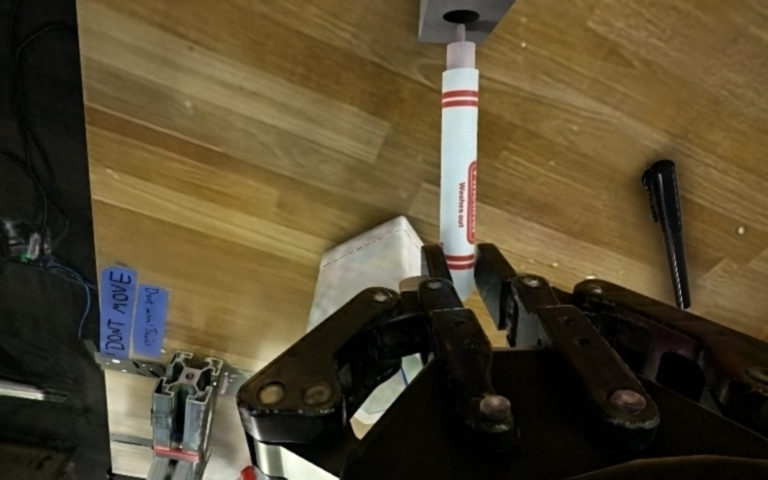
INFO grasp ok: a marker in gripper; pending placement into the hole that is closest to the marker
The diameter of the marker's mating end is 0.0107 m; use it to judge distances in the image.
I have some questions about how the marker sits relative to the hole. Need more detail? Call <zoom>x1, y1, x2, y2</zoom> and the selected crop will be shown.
<zoom>400, 0, 530, 130</zoom>
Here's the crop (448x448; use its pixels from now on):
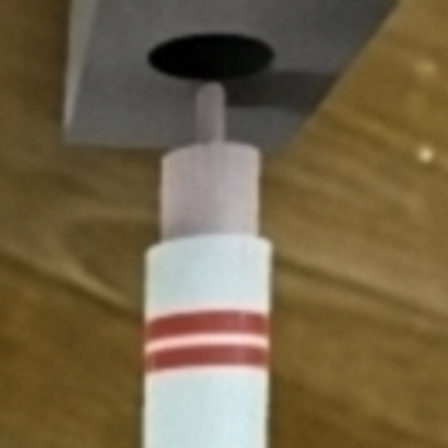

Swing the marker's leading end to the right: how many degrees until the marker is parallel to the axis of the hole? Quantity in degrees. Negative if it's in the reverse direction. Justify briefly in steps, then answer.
Leading end at (211,82)
30 mm back along its center line: (205,363)
If it were straight, that would be at (189,362)
The difference has a component of 16.3 px to the right
At about 8.68 px/mm, that's 16.3 / 8.68 = 1.9 mm
Its tail end leans asin(1.9 / 30) = 4° that way, so its leading end points to the left
So: 4

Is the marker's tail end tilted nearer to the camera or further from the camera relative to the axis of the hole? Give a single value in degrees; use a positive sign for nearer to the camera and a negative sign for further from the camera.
-1

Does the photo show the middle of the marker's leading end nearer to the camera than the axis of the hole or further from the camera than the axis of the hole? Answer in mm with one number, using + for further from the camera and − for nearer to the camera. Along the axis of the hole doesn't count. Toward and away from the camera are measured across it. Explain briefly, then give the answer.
Leading end at (211,82), hole at (210,58)
Gap along the axis ≈ 0.0 mm
Pushed straight in, it lands at (211,82)
Its miss has a component of 24.4 px further from the camera
Scale that way ≈ 3.35 px/mm
Offset = 24.4 / 3.35 = 7.3 mm
So: 7.3
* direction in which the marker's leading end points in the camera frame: [-0.02, -0.98, -0.20]
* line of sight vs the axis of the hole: 71 degrees
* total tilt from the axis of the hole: 4 degrees
